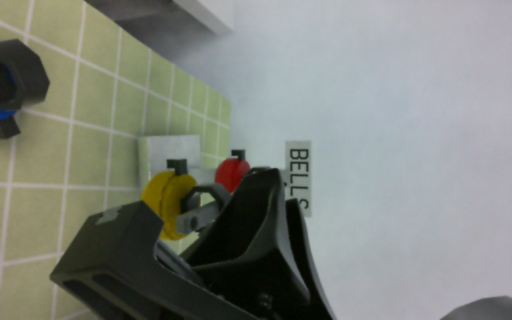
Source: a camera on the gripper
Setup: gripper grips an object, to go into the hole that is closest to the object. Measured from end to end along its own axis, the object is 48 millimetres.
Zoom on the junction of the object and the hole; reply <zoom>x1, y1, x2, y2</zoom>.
<zoom>130, 190, 230, 290</zoom>
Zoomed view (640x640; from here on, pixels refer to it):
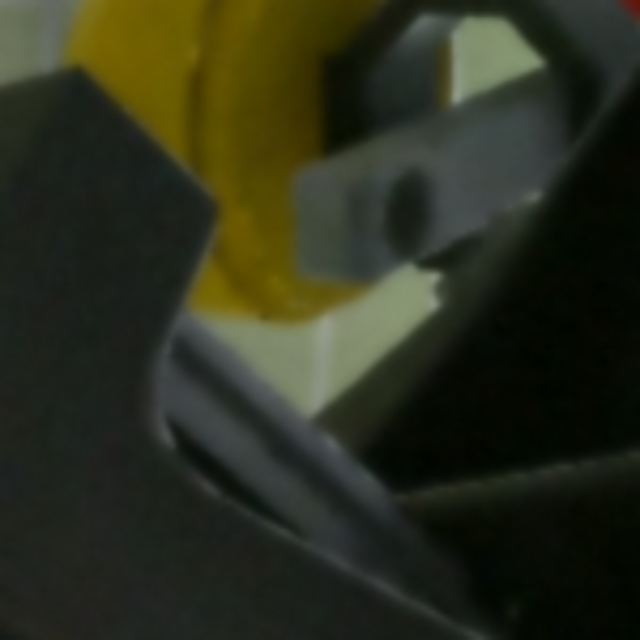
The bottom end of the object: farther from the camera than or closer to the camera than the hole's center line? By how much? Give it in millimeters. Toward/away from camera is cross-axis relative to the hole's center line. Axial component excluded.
farther, 3.3 mm
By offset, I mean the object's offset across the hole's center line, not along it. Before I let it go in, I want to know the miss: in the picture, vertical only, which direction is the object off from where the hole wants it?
Down
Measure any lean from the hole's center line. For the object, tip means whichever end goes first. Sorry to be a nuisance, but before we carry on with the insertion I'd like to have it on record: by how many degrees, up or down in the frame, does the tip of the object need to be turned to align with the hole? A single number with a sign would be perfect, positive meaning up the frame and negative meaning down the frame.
+28°
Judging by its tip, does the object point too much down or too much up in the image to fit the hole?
down
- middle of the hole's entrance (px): [408, 212]
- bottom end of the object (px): [438, 295]
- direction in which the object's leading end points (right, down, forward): [-0.88, 0.44, 0.20]
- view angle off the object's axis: 65°
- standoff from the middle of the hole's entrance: 1.9 mm
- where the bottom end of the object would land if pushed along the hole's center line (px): [417, 293]
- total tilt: 28°
